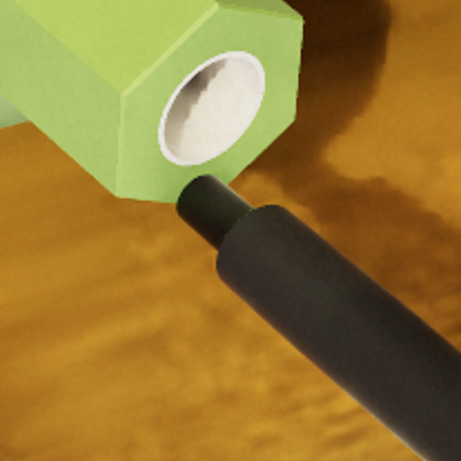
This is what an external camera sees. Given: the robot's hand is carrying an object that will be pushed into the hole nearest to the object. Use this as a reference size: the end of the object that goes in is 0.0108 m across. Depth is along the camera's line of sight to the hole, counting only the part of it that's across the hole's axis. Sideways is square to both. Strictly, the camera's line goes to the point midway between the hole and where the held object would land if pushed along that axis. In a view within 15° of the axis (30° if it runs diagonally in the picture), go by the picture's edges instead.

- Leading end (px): [196, 196]
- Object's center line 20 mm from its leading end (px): [312, 295]
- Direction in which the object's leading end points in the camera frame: [-0.53, -0.49, 0.69]
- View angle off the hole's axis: 54°
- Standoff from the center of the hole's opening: 3.2 mm
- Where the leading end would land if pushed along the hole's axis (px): [178, 180]
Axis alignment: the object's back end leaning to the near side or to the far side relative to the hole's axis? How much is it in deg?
2° to the near side
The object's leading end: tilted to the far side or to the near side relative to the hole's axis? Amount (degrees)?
2° to the far side
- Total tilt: 2°
